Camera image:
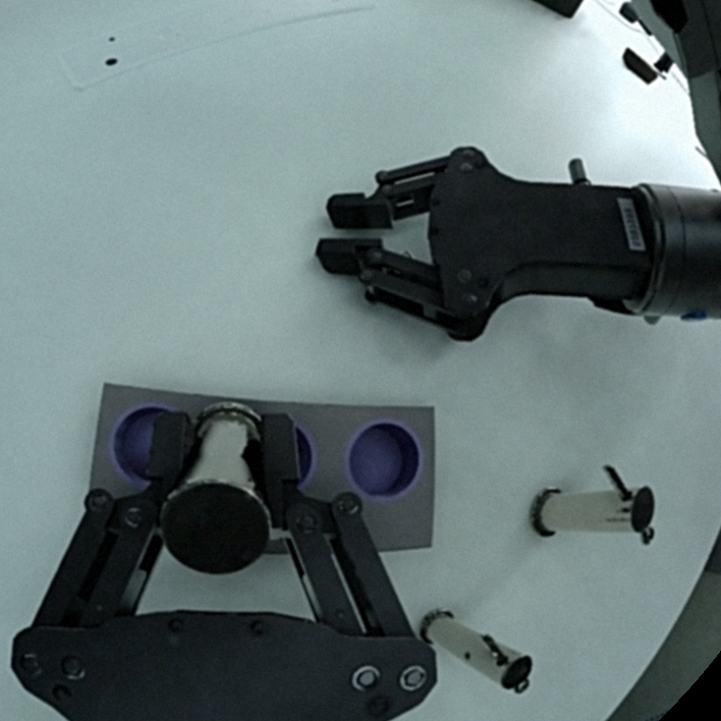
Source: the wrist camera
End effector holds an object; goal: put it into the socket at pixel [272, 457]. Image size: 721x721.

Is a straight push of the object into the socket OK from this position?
No. Swing the object's back end 3° right and 18° toward the top of the picture, pivoting on its leading end. Move the object 14.7 mm right and 5.5 mm toward the bottom of the picture. Then push it straight in.
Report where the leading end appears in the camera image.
[228, 440]
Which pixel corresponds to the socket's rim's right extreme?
[311, 456]
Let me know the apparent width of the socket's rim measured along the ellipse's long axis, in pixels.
80
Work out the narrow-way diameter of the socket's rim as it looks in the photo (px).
77
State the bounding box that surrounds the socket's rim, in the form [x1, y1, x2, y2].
[232, 418, 311, 496]
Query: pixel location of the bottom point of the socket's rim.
[272, 496]
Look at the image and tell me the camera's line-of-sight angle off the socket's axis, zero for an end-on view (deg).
7
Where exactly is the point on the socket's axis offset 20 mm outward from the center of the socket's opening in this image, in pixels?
[280, 456]
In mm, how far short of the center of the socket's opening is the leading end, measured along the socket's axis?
Unclear from nearly end-on: roughly 0 to 12 mm. A side view would settle it.
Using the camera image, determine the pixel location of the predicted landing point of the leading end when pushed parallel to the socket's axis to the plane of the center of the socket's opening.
[228, 441]
